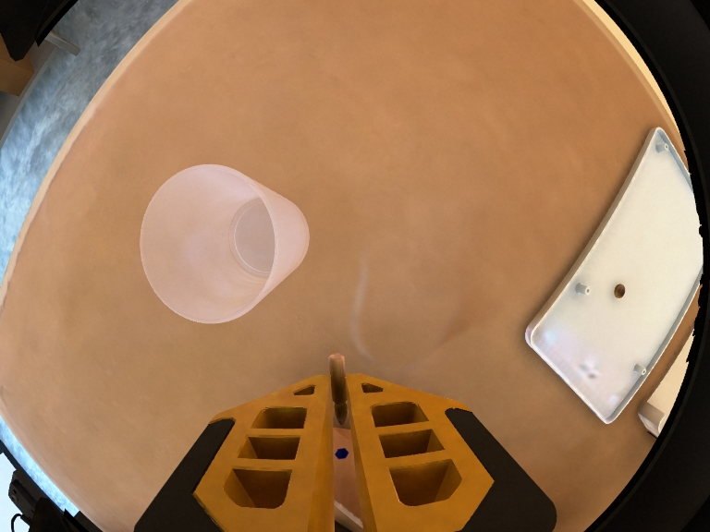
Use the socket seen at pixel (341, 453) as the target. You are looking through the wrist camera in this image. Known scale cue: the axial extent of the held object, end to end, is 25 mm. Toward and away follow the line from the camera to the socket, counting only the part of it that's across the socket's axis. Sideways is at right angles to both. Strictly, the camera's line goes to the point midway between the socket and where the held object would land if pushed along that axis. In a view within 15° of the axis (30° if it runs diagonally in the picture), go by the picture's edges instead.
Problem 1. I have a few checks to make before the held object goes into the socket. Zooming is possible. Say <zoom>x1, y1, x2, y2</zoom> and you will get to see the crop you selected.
<zoom>250, 300, 460, 510</zoom>
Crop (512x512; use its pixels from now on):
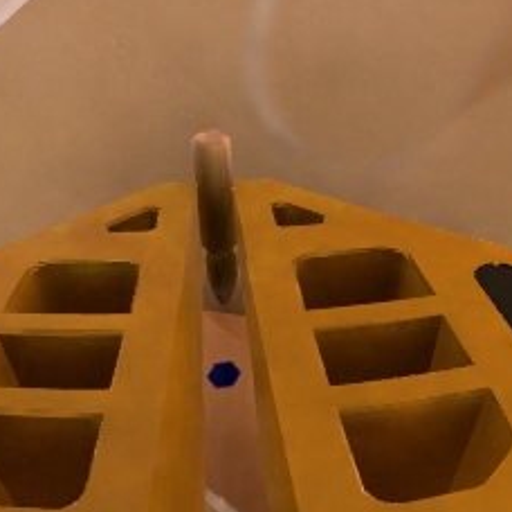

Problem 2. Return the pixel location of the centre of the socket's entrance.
(223, 374)

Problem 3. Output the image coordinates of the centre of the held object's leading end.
(224, 300)

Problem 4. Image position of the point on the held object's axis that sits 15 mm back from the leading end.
(216, 208)

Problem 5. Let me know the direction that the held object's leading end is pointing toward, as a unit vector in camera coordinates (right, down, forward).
[0.05, 0.97, 0.24]

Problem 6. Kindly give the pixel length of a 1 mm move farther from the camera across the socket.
5.0

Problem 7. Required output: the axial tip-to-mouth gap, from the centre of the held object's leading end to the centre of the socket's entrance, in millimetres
32

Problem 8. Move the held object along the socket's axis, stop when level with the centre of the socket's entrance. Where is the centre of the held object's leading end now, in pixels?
(272, 406)

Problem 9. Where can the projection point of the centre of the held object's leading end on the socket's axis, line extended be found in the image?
(169, 265)

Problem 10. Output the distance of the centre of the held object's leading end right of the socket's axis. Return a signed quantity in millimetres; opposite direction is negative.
5

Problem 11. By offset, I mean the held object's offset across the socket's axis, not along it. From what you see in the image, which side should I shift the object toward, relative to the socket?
The left

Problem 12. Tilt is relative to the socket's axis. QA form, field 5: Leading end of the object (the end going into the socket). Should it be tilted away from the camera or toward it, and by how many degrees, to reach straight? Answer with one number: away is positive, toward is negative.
11°

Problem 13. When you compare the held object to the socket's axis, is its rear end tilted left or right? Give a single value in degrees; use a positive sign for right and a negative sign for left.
13

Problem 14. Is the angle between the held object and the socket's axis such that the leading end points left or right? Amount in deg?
13° left

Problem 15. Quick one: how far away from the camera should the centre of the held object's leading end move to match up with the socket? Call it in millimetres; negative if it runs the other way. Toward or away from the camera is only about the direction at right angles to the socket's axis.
9

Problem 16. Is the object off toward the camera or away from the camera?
toward the camera
